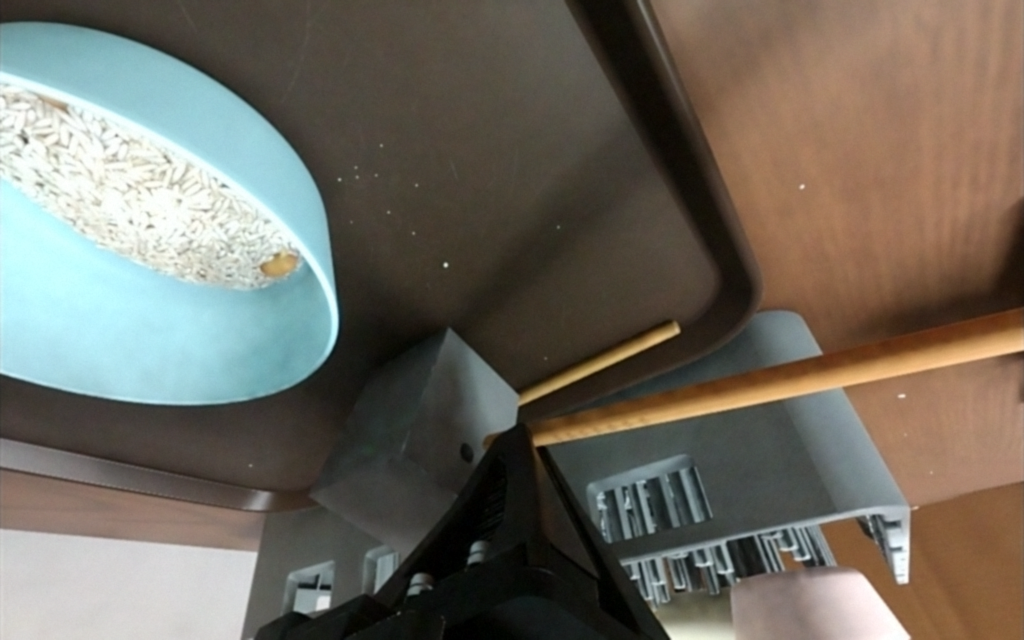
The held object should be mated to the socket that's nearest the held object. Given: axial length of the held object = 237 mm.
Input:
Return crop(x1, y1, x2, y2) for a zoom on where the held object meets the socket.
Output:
crop(420, 400, 520, 500)
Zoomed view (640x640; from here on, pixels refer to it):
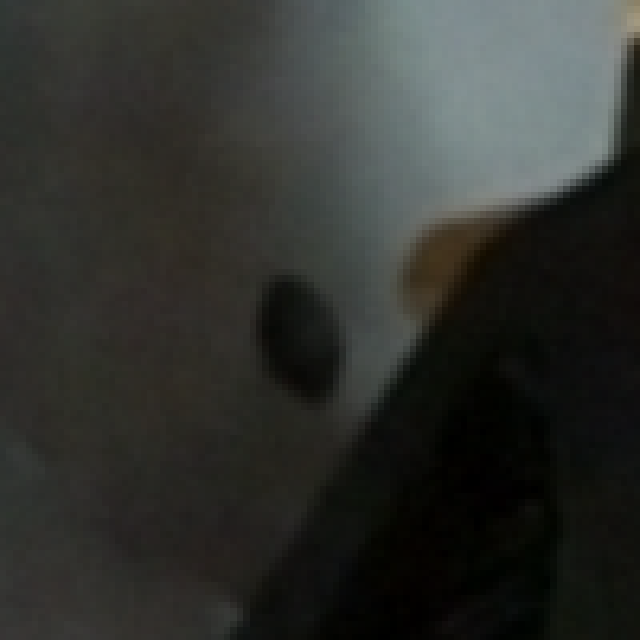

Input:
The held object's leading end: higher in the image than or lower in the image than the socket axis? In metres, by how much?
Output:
0.000 m

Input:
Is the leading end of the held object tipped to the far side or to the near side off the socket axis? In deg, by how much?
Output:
far side, 15°
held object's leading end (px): (437, 286)
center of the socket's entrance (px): (301, 339)
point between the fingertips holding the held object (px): (632, 268)
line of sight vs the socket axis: 51°

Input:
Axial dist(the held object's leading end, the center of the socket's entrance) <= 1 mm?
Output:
no
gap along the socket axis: 0.012 m
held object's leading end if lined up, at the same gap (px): (439, 282)
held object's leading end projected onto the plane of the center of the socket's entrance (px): (299, 343)
